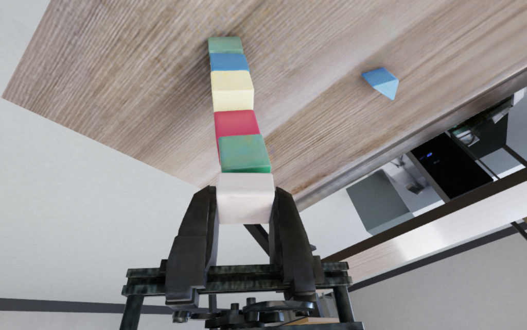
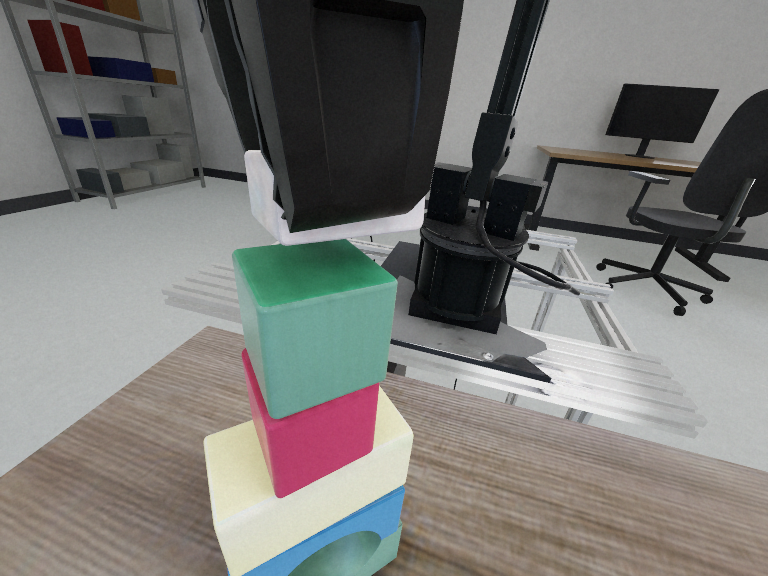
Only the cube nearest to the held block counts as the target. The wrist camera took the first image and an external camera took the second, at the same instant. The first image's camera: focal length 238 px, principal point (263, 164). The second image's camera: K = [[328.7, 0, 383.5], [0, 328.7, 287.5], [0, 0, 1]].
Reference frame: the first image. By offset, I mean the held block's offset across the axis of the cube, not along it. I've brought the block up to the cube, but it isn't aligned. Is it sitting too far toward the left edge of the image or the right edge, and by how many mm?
The left edge, 1.8 mm

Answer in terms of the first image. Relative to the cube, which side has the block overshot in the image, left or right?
Left

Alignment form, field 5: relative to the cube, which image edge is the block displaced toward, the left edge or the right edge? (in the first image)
Left edge

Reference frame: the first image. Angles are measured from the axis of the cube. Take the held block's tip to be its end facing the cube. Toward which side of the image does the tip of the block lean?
Right

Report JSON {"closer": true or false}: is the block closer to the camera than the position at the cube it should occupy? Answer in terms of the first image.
{"closer": true}
